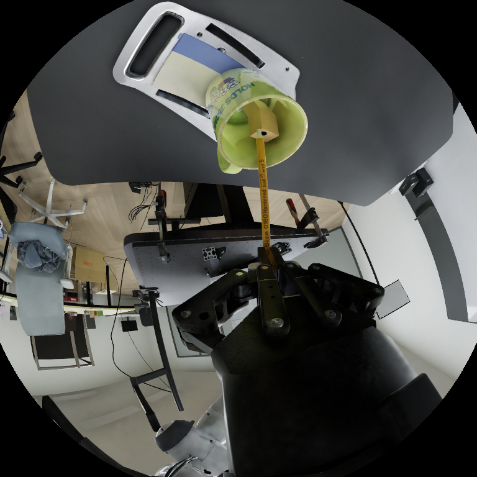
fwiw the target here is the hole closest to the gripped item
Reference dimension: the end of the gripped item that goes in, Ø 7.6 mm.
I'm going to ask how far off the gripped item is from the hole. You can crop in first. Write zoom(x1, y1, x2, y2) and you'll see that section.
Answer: zoom(220, 80, 320, 180)
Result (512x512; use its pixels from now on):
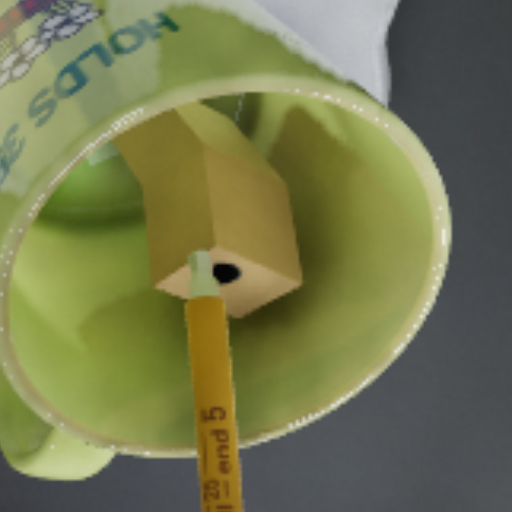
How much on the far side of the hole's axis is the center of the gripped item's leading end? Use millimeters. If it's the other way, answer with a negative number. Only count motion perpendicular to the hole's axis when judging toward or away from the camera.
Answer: -12
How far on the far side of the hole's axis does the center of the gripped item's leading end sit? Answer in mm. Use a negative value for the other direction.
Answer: -12
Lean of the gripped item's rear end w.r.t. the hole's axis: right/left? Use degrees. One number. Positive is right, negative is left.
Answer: 0
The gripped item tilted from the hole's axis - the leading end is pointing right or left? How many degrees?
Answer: 0°
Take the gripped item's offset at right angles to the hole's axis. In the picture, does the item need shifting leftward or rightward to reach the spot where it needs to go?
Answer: It needs shifting rightward.
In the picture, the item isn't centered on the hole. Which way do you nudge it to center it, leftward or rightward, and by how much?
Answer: Rightward, 3 mm
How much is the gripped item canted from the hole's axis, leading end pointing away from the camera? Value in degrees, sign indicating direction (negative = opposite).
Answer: -6
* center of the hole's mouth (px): (219, 274)
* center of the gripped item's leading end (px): (200, 253)
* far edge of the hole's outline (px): (220, 284)
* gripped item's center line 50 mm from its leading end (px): (221, 492)
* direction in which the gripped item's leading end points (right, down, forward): [-0.06, -0.99, -0.12]
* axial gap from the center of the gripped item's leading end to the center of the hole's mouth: 2 mm
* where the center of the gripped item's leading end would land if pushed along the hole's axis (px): (199, 245)
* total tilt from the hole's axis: 6°
